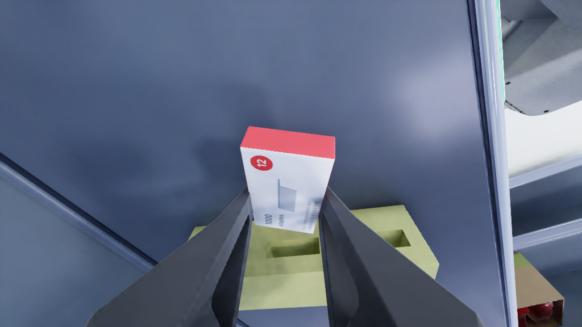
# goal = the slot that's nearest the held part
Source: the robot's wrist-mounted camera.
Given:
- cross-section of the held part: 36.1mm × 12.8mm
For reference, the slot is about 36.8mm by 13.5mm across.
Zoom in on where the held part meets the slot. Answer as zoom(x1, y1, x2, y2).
zoom(120, 60, 370, 310)
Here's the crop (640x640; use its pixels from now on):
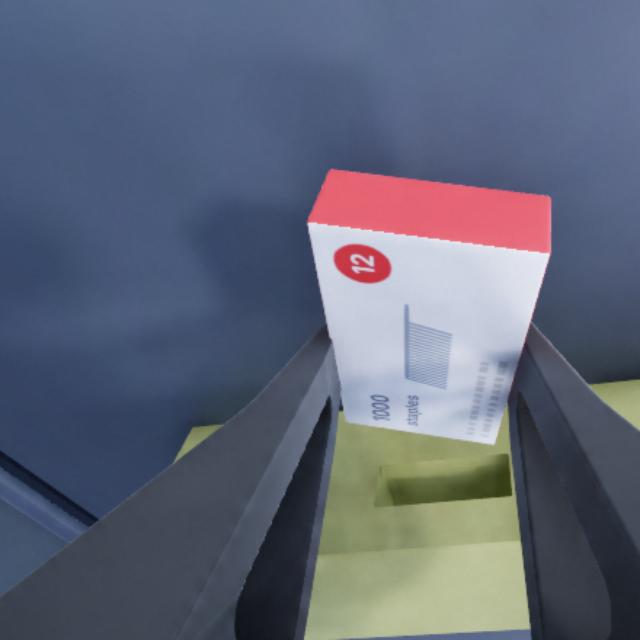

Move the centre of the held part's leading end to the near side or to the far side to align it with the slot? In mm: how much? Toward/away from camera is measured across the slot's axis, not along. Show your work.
Leading end at x=423, y=409, slot at x=442, y=479
Gap along the axis ≈ 27.2 mm
Pushed straight in, it lands at x=442, y=480
Its miss has a component of 0.8 px to the near side
Scale that way ≈ 3.08 px/mm
Offset = 0.8 / 3.08 = 0.3 mm
Answer: Far side, 0.3 mm

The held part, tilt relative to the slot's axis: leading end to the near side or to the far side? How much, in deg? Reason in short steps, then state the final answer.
If it were straight, the held part would be seen about 46° from end-on
It's seen about 26° from end-on
Its back end leans 46 - 26 = 20° to the near side, so its leading end points to the far side
Answer: Far side, 20°

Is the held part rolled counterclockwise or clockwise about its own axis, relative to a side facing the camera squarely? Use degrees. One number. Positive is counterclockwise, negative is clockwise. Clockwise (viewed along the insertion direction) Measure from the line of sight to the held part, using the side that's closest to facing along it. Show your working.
Across its leading end, its midline runs from x=351, y=398 to x=496, y=420
Square to the camera, that would run from x=350, y=406 to x=496, y=412
So it's rolled about 7° clockwise
Answer: -7

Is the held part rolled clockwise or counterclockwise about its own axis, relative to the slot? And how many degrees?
Clockwise, 7°

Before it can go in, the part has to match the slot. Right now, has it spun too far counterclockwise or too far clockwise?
clockwise
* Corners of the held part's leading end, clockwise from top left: x=357, y=376, x=498, y=396, x=494, y=445, x=345, y=422
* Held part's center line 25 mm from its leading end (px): x=426, y=355
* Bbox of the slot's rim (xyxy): [373, 453, 512, 507]
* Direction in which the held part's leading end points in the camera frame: [-0.04, 0.66, 0.75]
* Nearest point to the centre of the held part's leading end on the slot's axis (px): x=423, y=408
